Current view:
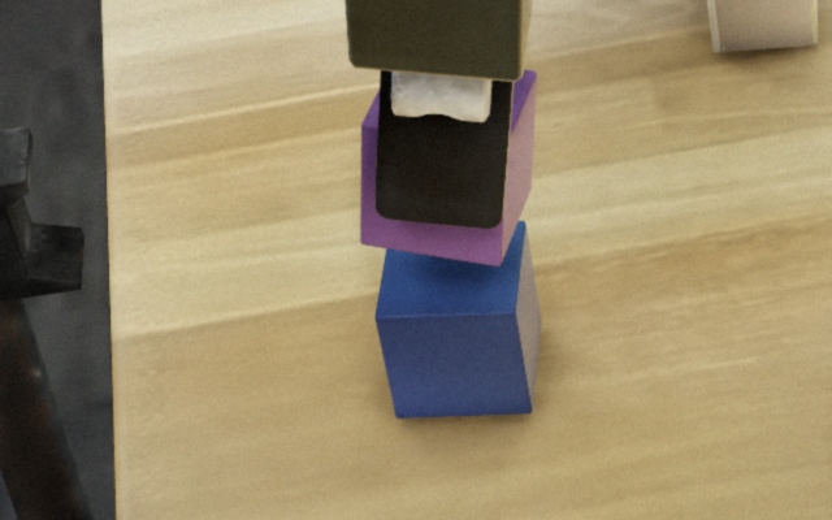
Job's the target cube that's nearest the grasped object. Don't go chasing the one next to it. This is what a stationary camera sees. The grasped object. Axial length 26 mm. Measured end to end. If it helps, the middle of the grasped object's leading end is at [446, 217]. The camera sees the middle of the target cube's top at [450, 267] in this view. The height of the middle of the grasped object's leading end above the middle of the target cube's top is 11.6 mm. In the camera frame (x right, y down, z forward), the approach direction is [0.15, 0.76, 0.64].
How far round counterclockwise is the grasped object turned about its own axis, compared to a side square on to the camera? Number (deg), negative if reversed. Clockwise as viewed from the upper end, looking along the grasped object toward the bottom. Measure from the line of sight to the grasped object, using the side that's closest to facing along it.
-13
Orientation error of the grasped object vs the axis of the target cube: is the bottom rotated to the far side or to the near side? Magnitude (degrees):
near side, 4 deg
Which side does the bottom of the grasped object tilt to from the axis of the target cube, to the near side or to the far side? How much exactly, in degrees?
near side, 4 deg
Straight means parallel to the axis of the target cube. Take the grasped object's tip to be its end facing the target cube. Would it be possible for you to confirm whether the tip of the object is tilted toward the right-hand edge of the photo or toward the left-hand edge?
It is tilted toward the left-hand edge.
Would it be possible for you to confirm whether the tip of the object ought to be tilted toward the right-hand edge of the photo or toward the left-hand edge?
It ought to be tilted toward the right-hand edge.
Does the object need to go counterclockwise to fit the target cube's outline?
Yes
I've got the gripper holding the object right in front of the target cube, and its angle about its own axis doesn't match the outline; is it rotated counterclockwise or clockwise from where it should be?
It's rotated 8° clockwise from where it should be.
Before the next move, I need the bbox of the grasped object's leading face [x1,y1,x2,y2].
[359, 168, 531, 268]
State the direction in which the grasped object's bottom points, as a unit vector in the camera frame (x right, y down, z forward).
[-0.02, 0.82, 0.58]
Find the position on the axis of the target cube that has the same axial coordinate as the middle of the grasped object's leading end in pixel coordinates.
[441, 218]
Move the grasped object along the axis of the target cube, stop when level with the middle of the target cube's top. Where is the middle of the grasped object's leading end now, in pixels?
[455, 266]
